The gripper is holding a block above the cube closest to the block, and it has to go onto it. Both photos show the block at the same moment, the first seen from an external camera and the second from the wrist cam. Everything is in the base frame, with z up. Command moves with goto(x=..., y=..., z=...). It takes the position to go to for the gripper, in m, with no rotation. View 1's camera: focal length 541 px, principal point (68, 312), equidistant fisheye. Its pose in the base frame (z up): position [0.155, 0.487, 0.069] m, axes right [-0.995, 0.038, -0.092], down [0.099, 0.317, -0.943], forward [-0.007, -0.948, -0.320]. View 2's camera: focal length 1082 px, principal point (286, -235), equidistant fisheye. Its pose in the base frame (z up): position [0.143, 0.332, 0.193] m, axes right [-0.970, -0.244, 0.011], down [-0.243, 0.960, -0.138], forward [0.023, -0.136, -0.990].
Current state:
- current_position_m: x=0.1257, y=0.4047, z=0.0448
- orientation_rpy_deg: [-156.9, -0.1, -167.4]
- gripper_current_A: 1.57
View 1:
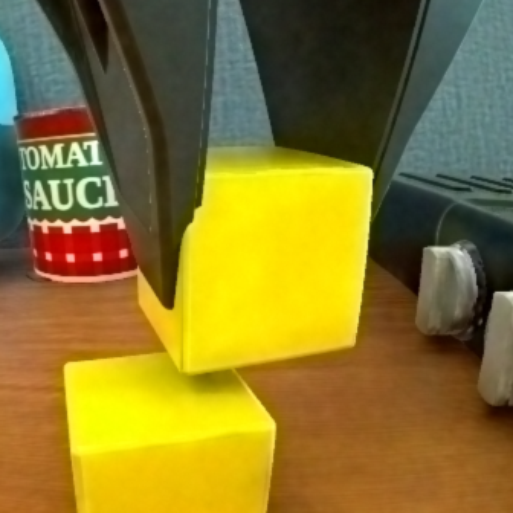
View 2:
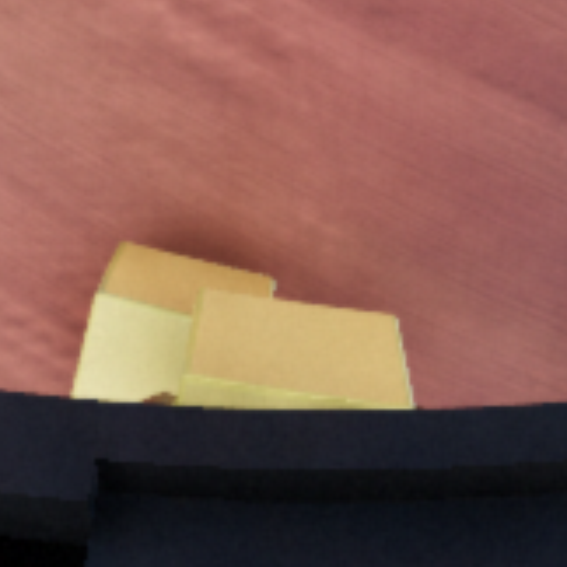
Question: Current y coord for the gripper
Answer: 0.4047

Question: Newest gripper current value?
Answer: 1.57 A

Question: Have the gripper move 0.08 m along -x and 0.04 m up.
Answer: goto(x=0.0457, y=0.4047, z=0.0848)
